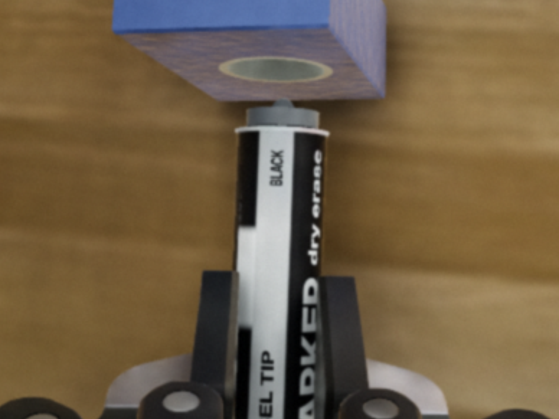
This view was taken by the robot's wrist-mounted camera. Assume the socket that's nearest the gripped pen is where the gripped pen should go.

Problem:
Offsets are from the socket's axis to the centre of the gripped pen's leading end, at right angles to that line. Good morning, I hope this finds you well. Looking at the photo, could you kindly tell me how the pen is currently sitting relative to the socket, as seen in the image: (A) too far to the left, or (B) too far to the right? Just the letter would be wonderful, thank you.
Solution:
B

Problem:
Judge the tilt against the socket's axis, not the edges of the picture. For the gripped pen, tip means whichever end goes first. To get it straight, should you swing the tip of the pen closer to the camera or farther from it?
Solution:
farther

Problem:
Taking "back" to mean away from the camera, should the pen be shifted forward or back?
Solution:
back

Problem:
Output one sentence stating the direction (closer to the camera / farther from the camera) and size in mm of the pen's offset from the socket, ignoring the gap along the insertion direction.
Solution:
The pen is 6.3 mm closer to the camera.

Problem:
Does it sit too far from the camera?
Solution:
No.
